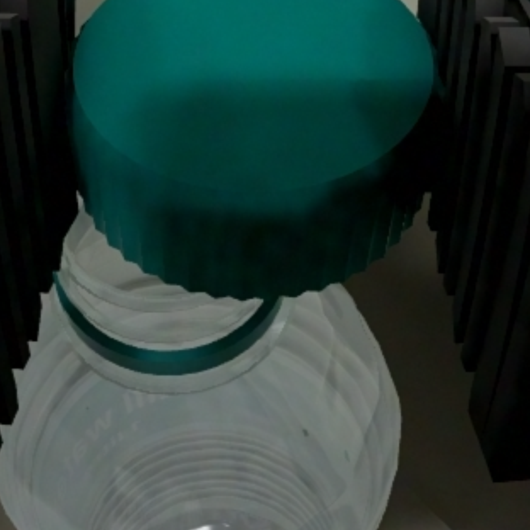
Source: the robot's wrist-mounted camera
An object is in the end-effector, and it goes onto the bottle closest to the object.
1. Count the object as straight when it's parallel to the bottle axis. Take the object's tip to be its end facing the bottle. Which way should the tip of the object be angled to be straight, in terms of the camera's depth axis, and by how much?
Away from the camera, 3°
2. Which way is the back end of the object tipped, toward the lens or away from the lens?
Away from the lens
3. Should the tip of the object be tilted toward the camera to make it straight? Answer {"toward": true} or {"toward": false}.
{"toward": false}
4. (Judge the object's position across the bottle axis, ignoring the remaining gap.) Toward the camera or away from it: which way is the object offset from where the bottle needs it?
Toward
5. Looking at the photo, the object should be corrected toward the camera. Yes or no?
No
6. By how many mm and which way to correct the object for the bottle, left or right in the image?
9 mm left
